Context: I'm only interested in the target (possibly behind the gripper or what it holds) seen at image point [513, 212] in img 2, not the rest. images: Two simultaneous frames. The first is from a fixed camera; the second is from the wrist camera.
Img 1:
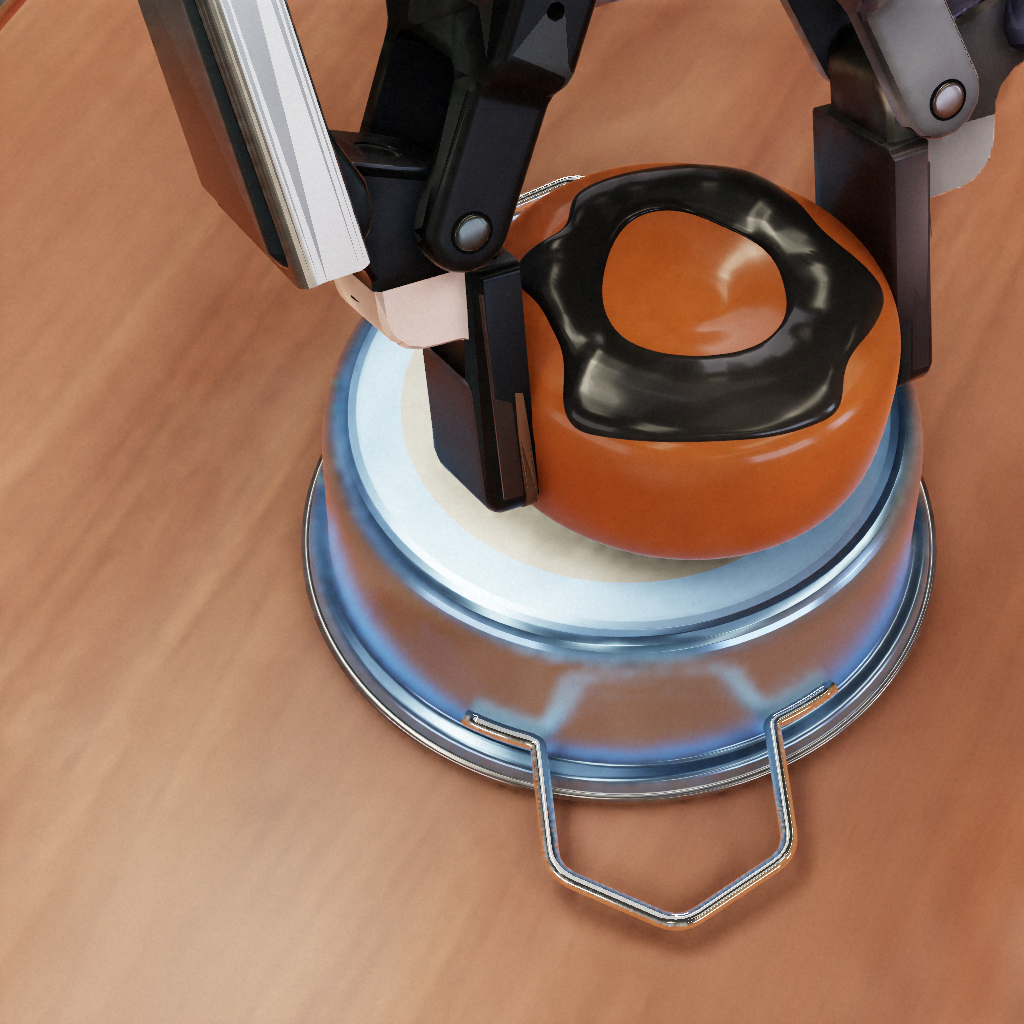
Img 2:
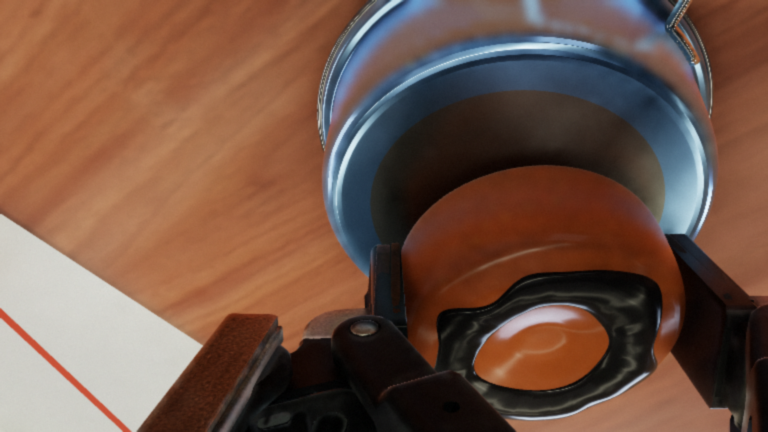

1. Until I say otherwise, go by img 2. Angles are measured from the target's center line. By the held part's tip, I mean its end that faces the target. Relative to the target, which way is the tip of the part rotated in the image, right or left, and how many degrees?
Left, 6 degrees
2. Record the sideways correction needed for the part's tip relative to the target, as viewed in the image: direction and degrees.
Right, 6°
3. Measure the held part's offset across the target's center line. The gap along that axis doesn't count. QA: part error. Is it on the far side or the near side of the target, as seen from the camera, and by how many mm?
Far side, 9.7 mm
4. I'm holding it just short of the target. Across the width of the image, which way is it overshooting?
To the right.
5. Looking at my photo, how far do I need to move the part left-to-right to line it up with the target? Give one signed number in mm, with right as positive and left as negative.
-1.8 mm
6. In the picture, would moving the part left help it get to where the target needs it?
Yes
